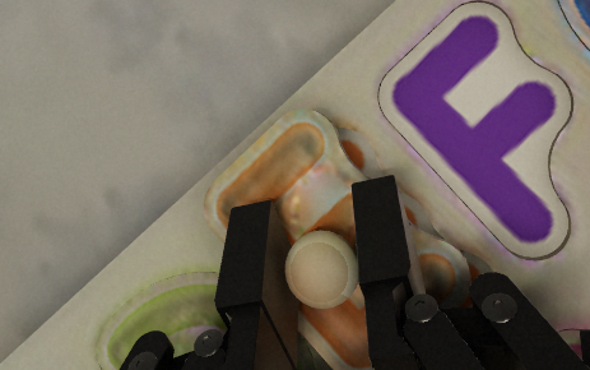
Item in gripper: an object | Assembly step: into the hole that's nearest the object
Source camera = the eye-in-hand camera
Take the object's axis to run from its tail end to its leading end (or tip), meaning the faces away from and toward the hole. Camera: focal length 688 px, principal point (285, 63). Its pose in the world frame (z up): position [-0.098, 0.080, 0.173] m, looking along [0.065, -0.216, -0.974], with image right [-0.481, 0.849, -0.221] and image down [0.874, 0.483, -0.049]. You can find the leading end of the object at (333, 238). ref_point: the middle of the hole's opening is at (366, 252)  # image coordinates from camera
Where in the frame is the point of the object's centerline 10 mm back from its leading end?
(324, 247)
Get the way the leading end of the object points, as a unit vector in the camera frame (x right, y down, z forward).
[0.22, 0.11, 0.97]
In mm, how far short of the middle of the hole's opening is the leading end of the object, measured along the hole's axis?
Hard to tell from nearly end-on: about 2 to 17 mm. A look from the side would settle it.
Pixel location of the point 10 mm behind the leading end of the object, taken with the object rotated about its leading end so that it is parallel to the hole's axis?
(324, 250)
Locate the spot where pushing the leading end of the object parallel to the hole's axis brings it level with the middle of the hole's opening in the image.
(339, 230)
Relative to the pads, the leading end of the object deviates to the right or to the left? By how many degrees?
0°
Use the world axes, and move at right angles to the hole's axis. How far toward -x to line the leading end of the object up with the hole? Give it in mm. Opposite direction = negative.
-0.9
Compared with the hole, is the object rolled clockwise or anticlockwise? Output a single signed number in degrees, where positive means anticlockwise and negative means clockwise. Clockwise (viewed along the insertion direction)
1
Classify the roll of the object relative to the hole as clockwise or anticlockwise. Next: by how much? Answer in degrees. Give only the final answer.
1° anticlockwise
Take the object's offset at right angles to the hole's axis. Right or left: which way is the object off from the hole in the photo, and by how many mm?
Left, 5.3 mm
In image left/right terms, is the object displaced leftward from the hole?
Yes
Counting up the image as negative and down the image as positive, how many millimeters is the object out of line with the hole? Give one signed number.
-4.0 mm
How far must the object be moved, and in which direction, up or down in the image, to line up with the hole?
4.0 mm down
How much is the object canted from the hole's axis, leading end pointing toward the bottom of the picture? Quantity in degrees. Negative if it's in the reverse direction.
3
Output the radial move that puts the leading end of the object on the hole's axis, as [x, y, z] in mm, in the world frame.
[0.9, 6.6, 0.0]
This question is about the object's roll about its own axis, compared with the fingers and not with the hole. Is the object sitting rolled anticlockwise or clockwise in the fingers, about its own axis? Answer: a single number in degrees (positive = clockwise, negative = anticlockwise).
-32
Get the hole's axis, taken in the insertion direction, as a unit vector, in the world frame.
[0.00, 0.00, -1.00]
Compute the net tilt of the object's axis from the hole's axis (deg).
3
